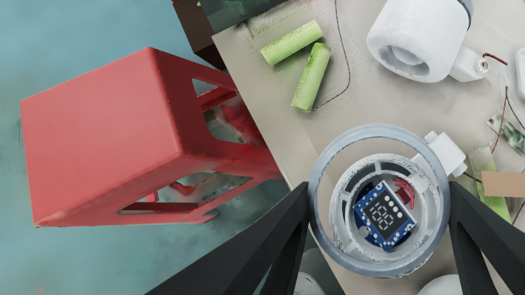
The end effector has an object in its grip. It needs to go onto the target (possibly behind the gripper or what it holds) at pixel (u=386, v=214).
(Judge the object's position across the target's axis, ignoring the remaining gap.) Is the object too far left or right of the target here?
left
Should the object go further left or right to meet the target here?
right
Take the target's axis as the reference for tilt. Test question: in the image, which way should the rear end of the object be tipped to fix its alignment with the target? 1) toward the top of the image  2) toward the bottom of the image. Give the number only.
1
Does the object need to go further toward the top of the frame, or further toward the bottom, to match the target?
Further toward the bottom
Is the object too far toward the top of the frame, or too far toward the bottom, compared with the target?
Too far toward the top
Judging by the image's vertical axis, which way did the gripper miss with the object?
Up
